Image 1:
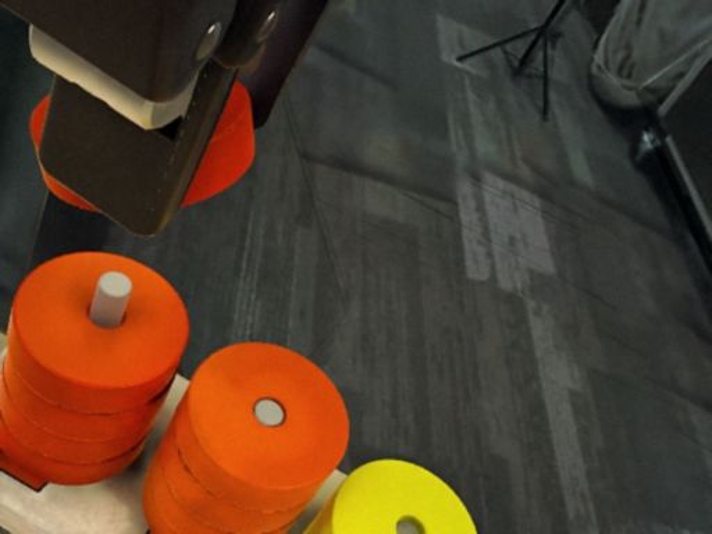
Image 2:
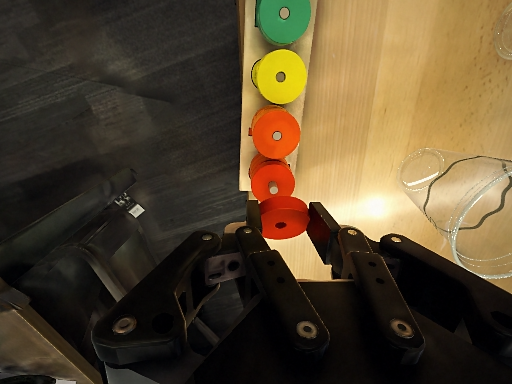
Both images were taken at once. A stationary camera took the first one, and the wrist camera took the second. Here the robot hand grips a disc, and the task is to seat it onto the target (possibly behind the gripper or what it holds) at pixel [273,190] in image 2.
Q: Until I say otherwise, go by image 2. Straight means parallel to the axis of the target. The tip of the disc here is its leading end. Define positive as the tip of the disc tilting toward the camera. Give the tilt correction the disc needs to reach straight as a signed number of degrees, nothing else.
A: -24

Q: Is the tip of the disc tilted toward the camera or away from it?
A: toward

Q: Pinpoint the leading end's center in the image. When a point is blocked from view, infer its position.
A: (280, 212)

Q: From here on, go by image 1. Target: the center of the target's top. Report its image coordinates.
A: (116, 283)

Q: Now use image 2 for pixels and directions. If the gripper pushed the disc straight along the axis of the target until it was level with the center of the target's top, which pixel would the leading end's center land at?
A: (274, 191)

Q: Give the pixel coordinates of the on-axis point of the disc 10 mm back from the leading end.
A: (281, 225)

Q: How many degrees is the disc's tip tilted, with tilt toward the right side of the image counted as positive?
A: 7°

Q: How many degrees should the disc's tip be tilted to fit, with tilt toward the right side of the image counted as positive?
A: -7°

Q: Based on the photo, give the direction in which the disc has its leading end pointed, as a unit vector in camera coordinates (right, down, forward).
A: [-0.04, -0.76, 0.64]

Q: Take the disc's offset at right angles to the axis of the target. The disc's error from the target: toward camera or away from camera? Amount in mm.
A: Away from camera, 1 mm.

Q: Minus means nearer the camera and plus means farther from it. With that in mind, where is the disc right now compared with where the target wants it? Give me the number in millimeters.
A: +1 mm

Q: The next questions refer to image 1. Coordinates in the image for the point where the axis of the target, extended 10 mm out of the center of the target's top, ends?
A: (126, 251)

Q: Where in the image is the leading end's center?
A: (151, 158)

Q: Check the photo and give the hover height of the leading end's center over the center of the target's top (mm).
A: 35 mm

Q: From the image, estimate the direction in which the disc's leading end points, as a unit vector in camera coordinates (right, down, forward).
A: [0.01, 0.79, 0.61]

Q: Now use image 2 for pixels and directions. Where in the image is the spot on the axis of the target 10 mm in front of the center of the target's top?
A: (275, 195)

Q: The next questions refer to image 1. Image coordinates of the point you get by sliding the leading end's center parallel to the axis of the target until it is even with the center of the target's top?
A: (112, 282)

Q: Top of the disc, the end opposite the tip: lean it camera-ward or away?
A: Camera-ward
